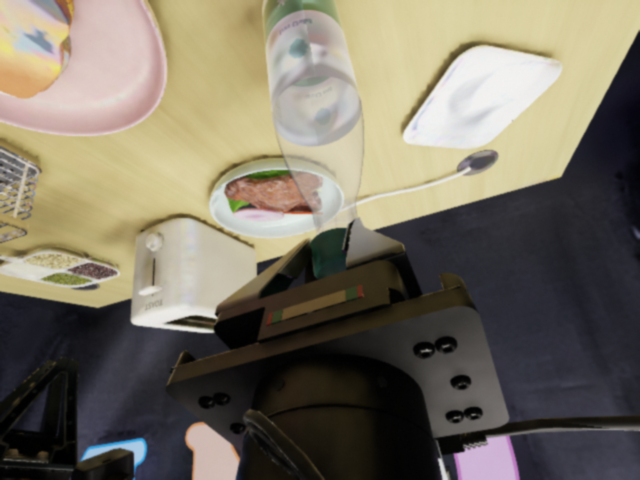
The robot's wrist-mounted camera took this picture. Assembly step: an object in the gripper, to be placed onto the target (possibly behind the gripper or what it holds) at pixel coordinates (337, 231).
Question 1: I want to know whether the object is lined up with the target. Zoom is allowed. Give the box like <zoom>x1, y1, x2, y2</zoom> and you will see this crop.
<zoom>290, 190, 390, 290</zoom>
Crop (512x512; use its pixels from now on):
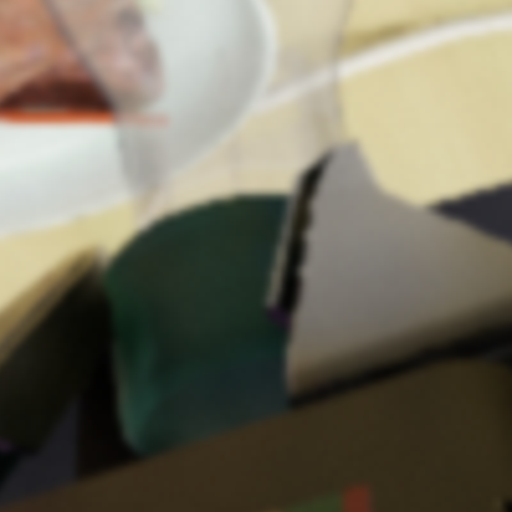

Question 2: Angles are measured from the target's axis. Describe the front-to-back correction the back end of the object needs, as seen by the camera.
Leaning away from the camera

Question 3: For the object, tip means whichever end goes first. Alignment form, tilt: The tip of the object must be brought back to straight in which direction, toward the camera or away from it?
The tip must be brought back 11.1° toward the camera.
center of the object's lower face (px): [242, 281]
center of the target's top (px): [245, 211]
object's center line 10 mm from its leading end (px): [255, 356]
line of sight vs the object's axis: 55.9°
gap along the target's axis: 8.4 mm
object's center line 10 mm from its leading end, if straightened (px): [257, 364]
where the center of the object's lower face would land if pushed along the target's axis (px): [231, 214]
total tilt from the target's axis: 11.1°
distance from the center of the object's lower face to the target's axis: 1.6 mm
